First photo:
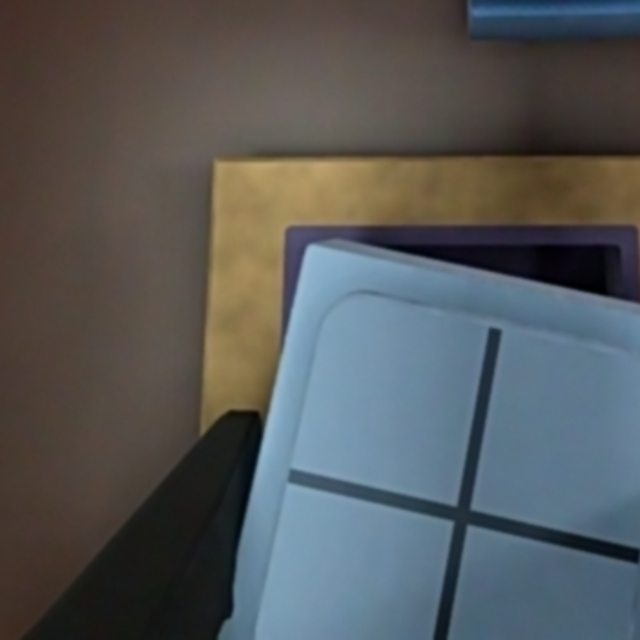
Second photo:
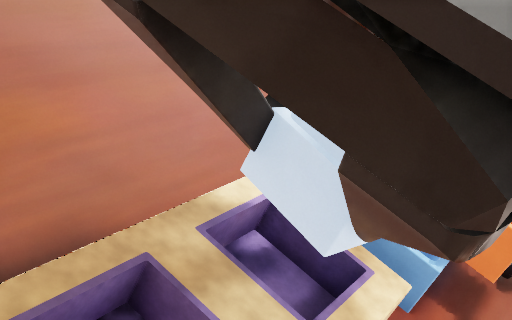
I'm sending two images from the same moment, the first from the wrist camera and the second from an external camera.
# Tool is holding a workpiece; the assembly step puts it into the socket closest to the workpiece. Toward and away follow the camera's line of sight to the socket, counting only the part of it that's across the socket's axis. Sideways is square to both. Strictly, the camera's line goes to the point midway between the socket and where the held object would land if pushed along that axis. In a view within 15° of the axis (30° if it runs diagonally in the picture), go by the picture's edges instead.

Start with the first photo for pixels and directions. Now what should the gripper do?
Roll the workpiece 12° counterclockwise, as seen from its tail end. Then slide it straight in.
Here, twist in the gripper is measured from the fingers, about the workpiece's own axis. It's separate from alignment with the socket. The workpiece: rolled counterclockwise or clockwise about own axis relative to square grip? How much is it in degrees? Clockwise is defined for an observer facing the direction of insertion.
clockwise, 11°
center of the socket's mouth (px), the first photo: [462, 416]
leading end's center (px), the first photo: [461, 450]
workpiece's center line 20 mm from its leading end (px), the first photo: [461, 502]
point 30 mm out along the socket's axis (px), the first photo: [465, 478]
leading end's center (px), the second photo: [319, 202]
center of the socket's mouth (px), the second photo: [289, 251]
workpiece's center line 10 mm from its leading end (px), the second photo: [337, 172]
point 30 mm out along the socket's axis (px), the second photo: [343, 165]
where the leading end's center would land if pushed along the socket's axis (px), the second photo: [289, 251]
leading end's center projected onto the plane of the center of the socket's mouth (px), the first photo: [460, 417]
